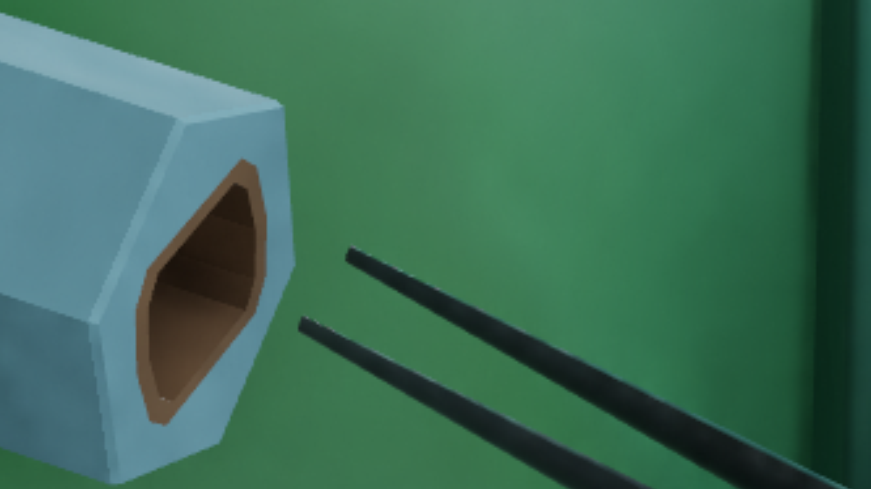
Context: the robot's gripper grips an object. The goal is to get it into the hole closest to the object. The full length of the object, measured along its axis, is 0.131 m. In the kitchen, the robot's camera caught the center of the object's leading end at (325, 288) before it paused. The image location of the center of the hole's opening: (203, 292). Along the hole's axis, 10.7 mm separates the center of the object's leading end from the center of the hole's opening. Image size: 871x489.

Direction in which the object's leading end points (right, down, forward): [-0.88, -0.47, -0.08]
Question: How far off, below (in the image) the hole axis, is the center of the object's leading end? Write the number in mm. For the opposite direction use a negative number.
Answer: -2.7
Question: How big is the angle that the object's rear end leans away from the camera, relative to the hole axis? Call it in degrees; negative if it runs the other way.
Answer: 11
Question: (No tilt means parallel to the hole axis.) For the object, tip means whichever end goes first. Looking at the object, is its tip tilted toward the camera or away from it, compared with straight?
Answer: toward
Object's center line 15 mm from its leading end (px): (541, 404)
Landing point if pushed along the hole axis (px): (167, 236)
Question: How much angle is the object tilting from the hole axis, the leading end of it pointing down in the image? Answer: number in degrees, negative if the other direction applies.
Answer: -10
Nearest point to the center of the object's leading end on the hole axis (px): (354, 342)
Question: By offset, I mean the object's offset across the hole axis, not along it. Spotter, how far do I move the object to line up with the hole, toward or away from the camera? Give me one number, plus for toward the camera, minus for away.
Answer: -7.6 mm
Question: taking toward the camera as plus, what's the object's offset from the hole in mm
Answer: +7.6 mm
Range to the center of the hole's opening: 19.1 cm
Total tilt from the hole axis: 15°
